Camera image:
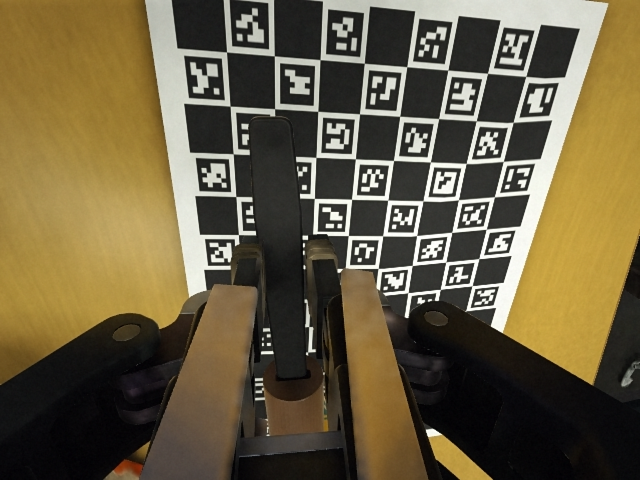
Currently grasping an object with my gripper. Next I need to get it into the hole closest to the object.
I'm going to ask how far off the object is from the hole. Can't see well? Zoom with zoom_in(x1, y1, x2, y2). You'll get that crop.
zoom_in(210, 280, 350, 420)
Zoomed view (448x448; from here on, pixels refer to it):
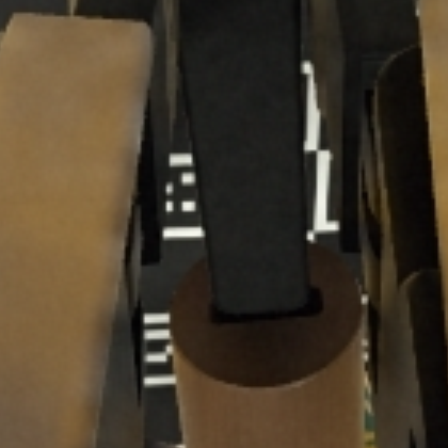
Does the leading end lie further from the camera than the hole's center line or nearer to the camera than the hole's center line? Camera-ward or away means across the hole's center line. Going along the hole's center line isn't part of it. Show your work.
Leading end at (263, 305), hole at (266, 305)
Gap along the axis ≈ 3.1 mm
Pushed straight in, it lands at (264, 321)
Its miss has a component of 16.4 px nearer to the camera
Scale that way ≈ 5.97 px/mm
Offset = 16.4 / 5.97 = 2.7 mm
Answer: Nearer
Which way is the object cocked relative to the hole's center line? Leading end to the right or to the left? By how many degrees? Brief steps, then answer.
Leading end at (263, 305)
30 mm back along its center line: (248, 126)
If it were straight, that would be at (251, 127)
The difference has a component of 2.2 px to the left
At about 8.39 px/mm, that's 2.2 / 8.39 = 0.3 mm
Its tail end leans asin(0.3 / 30) = 1° that way, so its leading end points to the right
Answer: Right, 1 degree
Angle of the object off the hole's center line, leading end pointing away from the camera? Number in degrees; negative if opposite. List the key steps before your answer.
If it were straight, the object would be seen about 42° from end-on
It's seen about 42° from end-on
Its tail end leans 42 - 42 = 0°
Answer: 0
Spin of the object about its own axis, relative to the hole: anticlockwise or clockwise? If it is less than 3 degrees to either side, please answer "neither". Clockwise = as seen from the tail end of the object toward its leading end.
neither
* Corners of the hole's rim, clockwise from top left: (209, 296), (321, 285), (324, 314), (209, 325)
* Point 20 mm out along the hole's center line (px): (258, 193)
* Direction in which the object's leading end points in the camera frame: [0.02, 0.89, 0.46]
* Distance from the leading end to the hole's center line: 2.8 mm
